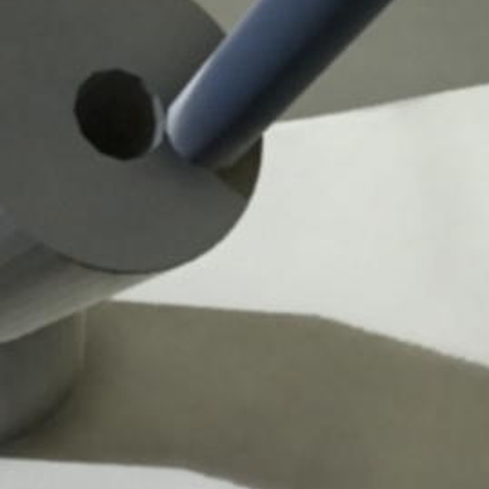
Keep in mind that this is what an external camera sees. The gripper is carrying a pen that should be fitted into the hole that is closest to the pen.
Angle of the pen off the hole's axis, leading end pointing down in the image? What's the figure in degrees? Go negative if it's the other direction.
+7

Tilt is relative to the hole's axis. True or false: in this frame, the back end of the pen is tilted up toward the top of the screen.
True

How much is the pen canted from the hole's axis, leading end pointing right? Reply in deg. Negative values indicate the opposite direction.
+5

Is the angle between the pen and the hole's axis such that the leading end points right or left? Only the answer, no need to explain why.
Right

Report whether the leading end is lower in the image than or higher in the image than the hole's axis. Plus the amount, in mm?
Lower, 0.9 mm

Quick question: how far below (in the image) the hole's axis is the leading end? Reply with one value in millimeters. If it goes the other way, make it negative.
+0.9
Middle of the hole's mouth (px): (120, 114)
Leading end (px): (203, 134)
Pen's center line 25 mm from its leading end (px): (299, 27)
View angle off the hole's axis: 28°
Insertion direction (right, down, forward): [-0.60, 0.14, 0.78]
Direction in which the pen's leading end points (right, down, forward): [-0.52, 0.27, 0.81]
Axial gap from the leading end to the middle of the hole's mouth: 1.6 mm
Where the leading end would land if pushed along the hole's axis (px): (197, 138)
